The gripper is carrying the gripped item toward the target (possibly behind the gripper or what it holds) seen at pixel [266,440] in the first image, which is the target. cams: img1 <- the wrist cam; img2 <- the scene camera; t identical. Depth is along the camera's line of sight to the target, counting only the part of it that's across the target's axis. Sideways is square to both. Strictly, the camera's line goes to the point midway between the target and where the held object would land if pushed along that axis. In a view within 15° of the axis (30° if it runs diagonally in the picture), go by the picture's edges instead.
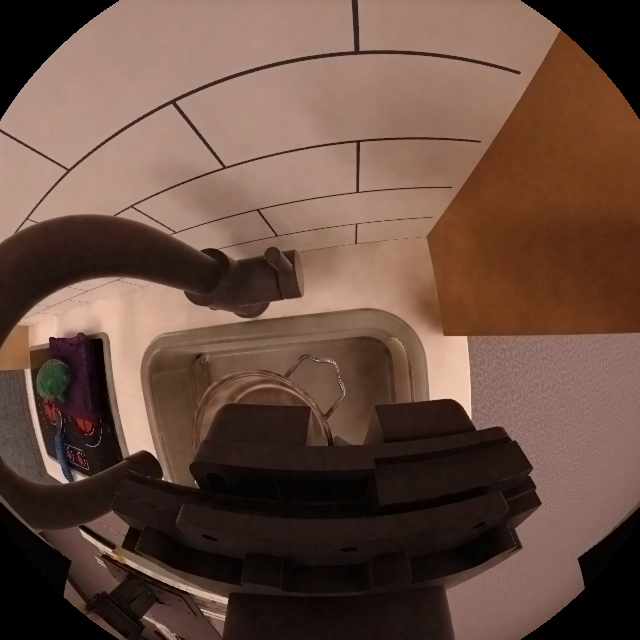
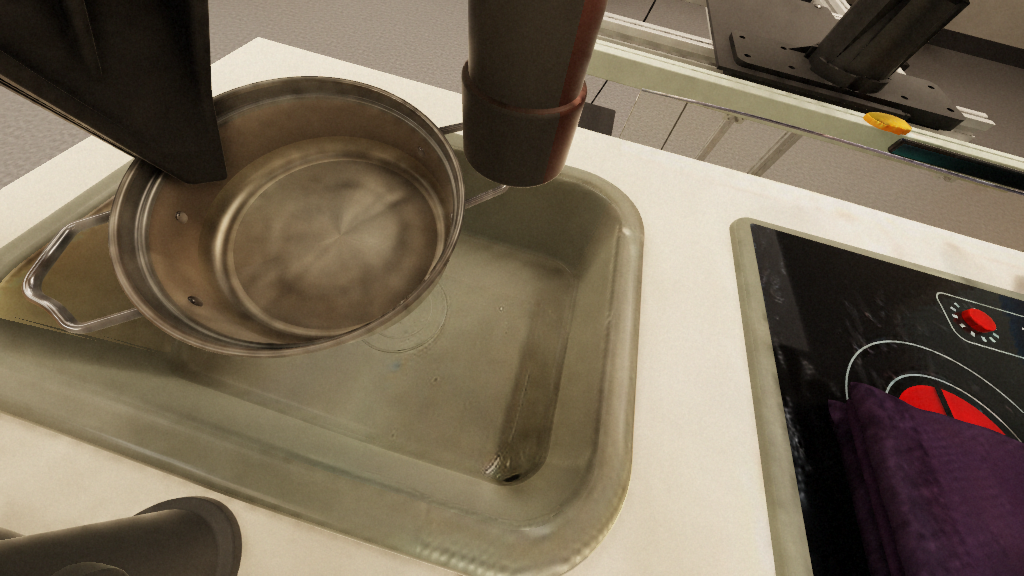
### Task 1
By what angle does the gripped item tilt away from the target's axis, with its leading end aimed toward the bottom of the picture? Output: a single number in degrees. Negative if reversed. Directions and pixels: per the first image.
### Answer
9
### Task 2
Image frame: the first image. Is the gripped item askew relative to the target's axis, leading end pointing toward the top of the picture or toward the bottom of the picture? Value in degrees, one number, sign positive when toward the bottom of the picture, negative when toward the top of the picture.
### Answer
9
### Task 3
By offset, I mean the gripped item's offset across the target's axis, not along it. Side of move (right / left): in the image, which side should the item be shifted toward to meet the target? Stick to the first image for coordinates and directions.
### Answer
Left
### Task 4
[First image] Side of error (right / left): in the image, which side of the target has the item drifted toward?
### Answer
Right
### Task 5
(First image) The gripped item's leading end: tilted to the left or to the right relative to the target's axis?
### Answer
Right
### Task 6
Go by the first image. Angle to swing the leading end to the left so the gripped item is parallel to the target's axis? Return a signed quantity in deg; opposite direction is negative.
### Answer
5
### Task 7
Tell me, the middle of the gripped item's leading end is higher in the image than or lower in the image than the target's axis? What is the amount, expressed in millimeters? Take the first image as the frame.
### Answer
Higher, 4.7 mm
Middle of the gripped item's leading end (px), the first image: [271, 439]
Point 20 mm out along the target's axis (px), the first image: [257, 451]
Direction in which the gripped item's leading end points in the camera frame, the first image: [0.20, 0.21, 0.96]
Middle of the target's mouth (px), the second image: [368, 245]
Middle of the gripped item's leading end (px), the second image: [341, 237]
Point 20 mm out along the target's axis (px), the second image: [352, 213]
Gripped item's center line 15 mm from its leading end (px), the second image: [325, 217]
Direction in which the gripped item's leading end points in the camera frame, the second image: [-0.14, 0.32, 0.94]
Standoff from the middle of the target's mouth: 7.1 mm
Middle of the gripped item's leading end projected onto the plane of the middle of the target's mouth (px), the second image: [348, 247]
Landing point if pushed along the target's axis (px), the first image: [274, 435]
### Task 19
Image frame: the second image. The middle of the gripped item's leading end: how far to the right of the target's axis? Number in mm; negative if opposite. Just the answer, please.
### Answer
-7.5
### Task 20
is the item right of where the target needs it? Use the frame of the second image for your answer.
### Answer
no
